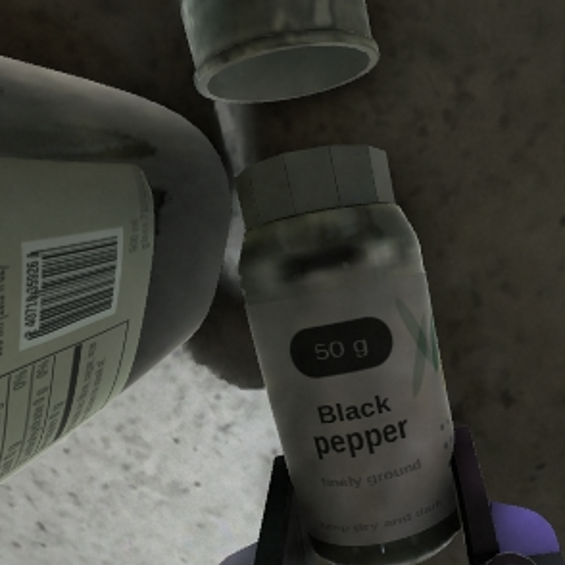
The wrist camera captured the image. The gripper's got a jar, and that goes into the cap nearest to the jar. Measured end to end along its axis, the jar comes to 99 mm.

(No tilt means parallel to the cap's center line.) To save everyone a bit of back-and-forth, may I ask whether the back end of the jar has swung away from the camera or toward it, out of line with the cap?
Toward
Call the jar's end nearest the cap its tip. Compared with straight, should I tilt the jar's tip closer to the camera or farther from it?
Closer to the camera.
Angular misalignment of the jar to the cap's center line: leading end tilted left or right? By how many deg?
Right, 1°
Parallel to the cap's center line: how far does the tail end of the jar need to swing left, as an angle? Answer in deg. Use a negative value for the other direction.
-1
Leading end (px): [312, 170]
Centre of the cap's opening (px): [289, 75]
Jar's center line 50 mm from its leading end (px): [353, 368]
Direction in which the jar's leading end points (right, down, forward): [-0.19, -0.97, -0.15]
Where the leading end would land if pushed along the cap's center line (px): [289, 72]
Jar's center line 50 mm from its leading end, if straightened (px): [356, 362]
